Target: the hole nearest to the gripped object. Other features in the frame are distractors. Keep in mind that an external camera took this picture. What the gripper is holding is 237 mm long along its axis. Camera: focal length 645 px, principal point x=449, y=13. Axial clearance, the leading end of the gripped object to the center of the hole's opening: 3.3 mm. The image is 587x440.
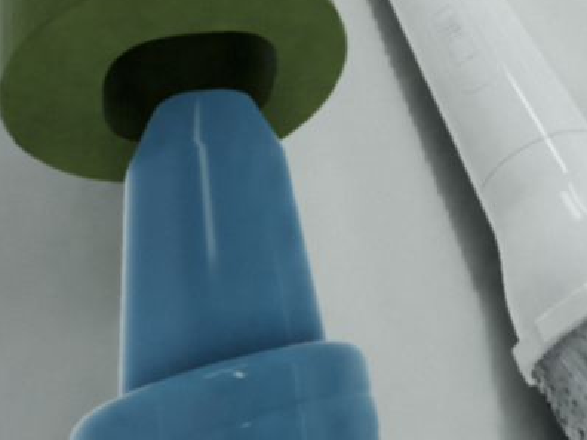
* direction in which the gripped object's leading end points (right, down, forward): [-0.28, -0.81, 0.52]
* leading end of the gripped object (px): x=202, y=116
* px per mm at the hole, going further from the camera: 4.2
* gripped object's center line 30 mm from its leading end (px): x=222, y=335
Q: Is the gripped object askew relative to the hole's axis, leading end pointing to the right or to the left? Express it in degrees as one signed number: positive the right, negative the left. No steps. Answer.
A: +7
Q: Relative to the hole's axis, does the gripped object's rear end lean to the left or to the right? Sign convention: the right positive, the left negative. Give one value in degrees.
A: -7
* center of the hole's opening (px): x=194, y=89
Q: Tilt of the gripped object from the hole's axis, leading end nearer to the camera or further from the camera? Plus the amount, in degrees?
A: nearer, 8°
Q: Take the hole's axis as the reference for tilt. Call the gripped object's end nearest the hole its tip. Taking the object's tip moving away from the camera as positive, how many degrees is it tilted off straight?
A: -8°
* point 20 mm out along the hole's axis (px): x=223, y=208
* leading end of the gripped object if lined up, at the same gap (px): x=198, y=106
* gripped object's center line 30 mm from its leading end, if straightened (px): x=250, y=315
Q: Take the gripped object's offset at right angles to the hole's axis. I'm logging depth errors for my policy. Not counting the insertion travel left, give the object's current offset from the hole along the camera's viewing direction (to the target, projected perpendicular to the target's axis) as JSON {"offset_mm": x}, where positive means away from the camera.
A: {"offset_mm": 3}
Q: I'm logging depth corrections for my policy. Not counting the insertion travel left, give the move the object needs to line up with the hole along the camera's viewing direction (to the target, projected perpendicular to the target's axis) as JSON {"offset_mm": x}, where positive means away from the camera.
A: {"offset_mm": -3}
